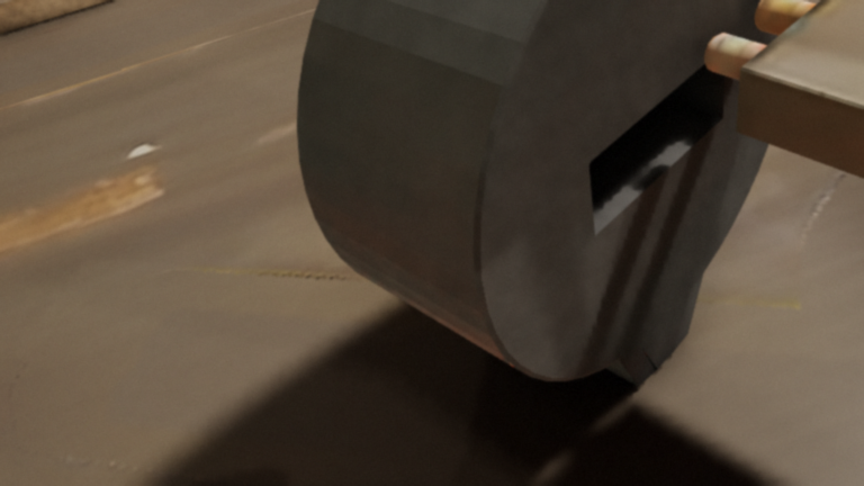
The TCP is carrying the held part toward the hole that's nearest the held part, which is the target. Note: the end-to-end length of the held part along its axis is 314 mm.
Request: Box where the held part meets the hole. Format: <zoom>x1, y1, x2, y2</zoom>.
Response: <zoom>474, 0, 864, 390</zoom>
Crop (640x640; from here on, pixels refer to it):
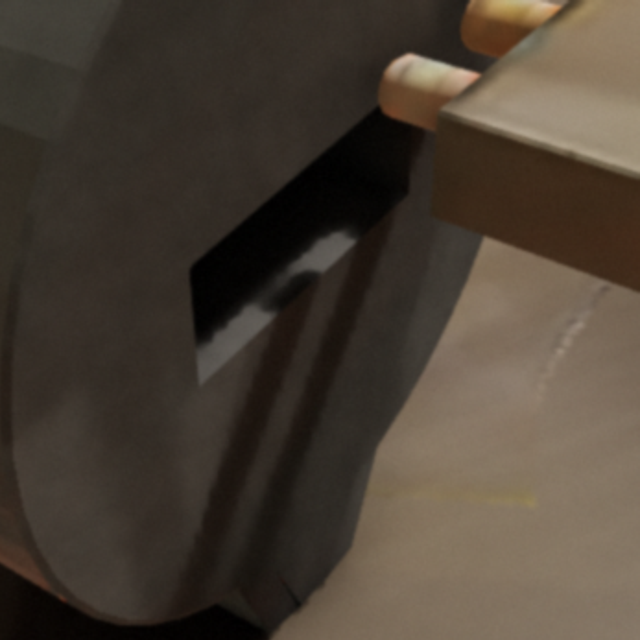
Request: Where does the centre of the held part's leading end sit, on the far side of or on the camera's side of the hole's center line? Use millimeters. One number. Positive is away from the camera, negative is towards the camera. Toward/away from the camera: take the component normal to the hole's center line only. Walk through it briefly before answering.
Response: Leading end at (434, 49), hole at (308, 227)
Gap along the axis ≈ 2.4 mm
Pushed straight in, it lands at (418, 45)
Its miss has a component of 41.5 px away from the camera
Scale that way ≈ 3.39 px/mm
Offset = 41.5 / 3.39 = 12.2 mm
So: 12.2
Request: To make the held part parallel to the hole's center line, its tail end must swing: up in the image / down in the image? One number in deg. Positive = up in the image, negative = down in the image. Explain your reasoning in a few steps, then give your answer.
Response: Leading end at (434, 49)
20 mm back along its center line: (573, 90)
If it were straight, that would be at (576, 85)
The difference has a component of 5.1 px down in the image
At about 8.26 px/mm, that's 5.1 / 8.26 = 0.6 mm
Its tail end leans asin(0.6 / 20) = 2° that way, so its leading end points up in the image
So: 2
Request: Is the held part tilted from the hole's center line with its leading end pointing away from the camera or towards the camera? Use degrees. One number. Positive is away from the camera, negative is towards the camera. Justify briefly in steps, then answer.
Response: Leading end at (434, 49)
20 mm back along its center line: (573, 90)
If it were straight, that would be at (576, 85)
The difference has a component of 0.6 px towards the camera
At about 2.89 px/mm, that's 0.6 / 2.89 = 0.2 mm
Its tail end leans asin(0.2 / 20) = 1° that way, so its leading end points away from the camera
So: 1
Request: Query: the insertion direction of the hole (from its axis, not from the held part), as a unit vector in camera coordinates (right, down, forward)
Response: [-0.70, -0.37, 0.61]
